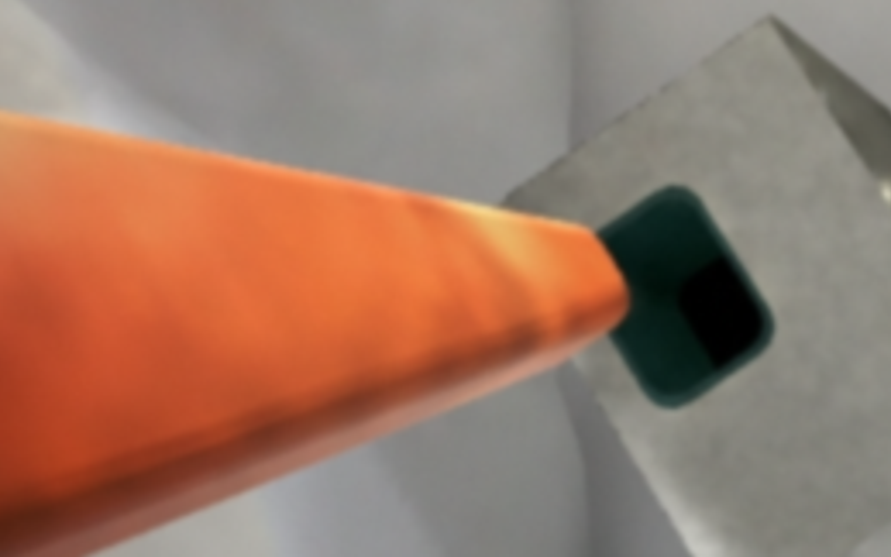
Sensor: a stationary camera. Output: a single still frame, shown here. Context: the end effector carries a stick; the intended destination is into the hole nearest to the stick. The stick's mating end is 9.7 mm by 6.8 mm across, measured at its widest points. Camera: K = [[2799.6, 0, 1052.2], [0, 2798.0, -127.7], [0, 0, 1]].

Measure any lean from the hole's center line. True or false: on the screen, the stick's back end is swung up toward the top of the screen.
False

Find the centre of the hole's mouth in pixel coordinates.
[672, 296]

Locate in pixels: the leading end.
[570, 295]

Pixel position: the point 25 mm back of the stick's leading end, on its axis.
[414, 305]

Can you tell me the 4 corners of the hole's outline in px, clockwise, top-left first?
[572, 261], [681, 186], [774, 331], [663, 408]

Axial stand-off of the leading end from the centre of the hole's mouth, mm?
32 mm

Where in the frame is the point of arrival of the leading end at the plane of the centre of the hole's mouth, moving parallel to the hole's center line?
[707, 333]

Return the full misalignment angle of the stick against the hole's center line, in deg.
6
